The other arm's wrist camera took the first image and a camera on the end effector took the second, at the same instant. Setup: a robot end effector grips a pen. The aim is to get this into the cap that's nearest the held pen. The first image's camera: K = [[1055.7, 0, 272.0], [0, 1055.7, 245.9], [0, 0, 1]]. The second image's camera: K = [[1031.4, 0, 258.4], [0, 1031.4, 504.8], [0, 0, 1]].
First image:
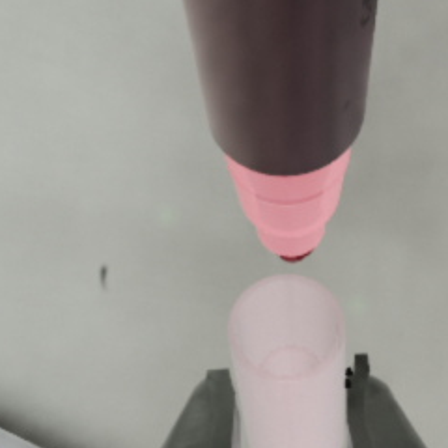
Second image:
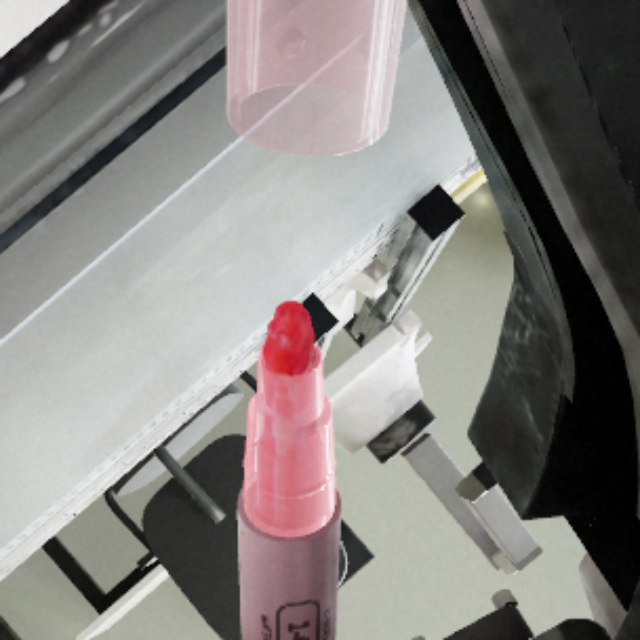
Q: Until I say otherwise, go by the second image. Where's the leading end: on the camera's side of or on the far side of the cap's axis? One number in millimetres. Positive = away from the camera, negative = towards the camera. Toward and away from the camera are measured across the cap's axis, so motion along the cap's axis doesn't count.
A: -1.5

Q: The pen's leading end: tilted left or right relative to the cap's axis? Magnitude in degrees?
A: 3° left

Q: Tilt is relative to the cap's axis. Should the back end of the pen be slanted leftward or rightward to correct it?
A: It should be slanted leftward.
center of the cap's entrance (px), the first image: [286, 326]
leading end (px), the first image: [295, 253]
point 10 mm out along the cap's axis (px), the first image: [282, 288]
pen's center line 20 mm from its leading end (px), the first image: [291, 150]
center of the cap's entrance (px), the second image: [307, 116]
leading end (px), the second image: [291, 303]
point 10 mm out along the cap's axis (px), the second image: [298, 229]
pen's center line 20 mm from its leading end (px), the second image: [290, 463]
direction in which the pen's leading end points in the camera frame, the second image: [-0.02, -0.68, -0.74]
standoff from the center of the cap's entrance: 16.5 mm
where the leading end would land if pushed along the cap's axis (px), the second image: [305, 126]
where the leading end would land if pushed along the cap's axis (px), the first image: [299, 321]
